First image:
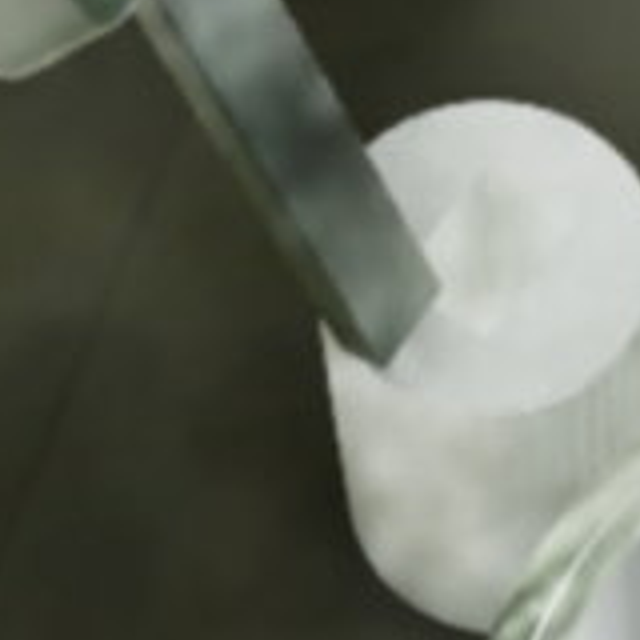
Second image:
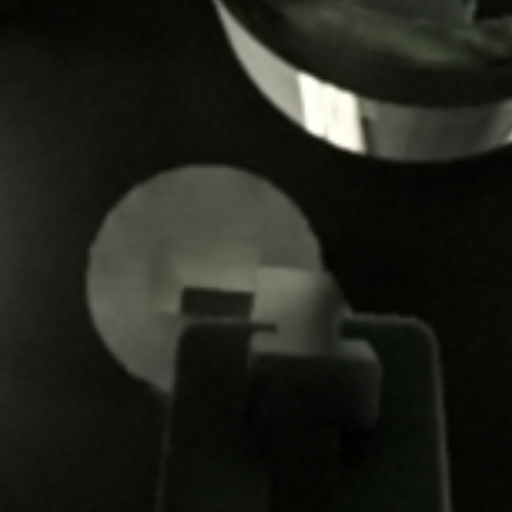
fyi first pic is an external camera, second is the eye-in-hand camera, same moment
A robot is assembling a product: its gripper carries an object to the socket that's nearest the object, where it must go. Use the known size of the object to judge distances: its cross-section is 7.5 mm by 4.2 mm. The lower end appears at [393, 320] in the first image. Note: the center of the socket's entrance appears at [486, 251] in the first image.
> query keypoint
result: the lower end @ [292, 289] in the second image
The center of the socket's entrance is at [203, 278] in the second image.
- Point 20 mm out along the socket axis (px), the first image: [473, 103]
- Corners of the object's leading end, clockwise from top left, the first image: [400, 267], [447, 287], [386, 374], [339, 352]
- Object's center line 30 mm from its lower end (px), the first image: [240, 62]
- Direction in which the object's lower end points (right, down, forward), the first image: [0.33, 0.68, 0.66]
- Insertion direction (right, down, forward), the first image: [0.07, 0.63, 0.77]
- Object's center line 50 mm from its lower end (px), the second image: [308, 370]
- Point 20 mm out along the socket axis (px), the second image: [183, 235]
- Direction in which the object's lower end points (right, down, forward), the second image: [0.00, 0.08, 1.00]
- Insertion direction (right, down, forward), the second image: [0.05, 0.35, 0.93]
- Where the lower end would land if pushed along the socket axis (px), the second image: [293, 296]
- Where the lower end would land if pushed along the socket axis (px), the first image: [396, 345]
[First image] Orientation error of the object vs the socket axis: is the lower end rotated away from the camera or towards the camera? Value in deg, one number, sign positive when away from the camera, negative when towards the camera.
-8
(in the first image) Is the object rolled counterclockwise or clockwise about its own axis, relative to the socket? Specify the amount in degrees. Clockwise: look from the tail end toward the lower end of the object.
Counterclockwise, 1 deg
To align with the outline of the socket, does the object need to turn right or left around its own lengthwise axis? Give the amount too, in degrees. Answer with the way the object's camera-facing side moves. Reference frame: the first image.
Left, 1 deg
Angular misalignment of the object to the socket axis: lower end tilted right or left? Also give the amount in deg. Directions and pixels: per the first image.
Right, 15 deg
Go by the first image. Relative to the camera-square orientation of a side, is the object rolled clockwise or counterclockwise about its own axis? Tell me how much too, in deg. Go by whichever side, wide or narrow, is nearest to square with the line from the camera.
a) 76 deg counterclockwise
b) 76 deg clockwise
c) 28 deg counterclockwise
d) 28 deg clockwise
c
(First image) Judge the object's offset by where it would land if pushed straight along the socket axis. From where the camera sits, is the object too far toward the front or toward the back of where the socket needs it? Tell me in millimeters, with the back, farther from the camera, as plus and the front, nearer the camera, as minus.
-7 mm
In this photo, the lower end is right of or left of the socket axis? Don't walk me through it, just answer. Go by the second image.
Right
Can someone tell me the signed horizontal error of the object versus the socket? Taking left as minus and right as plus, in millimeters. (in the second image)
+9 mm
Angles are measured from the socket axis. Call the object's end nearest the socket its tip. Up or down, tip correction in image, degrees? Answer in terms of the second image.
Down 16°
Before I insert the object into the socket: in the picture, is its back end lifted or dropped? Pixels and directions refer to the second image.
Dropped
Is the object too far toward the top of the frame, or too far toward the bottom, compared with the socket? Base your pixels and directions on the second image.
Too far toward the bottom
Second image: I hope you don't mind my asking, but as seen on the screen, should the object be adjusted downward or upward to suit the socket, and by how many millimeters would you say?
Upward, 2 mm
